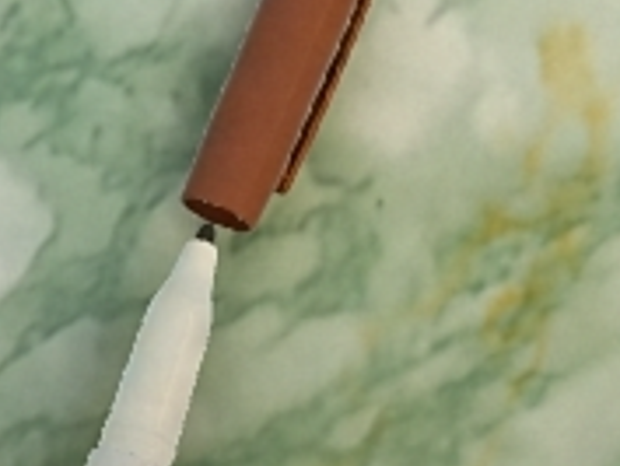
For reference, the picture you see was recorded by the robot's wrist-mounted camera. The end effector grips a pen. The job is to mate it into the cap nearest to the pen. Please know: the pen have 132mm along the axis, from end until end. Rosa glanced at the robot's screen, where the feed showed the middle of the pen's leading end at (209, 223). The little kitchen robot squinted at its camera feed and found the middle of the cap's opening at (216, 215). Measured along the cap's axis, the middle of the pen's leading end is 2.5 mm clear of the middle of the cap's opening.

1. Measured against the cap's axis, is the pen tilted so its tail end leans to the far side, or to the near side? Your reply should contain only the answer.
near side
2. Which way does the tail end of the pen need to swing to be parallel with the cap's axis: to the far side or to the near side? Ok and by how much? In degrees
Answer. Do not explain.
far side, 11 deg
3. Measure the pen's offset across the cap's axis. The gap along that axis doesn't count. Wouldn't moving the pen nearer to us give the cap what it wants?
No
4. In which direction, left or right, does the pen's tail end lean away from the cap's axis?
right
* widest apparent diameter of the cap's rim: 70 px
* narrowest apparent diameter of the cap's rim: 17 px
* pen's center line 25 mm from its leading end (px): (151, 404)
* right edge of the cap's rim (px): (250, 229)
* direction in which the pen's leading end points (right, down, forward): [0.32, -0.86, 0.39]
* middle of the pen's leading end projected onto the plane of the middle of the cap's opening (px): (217, 205)
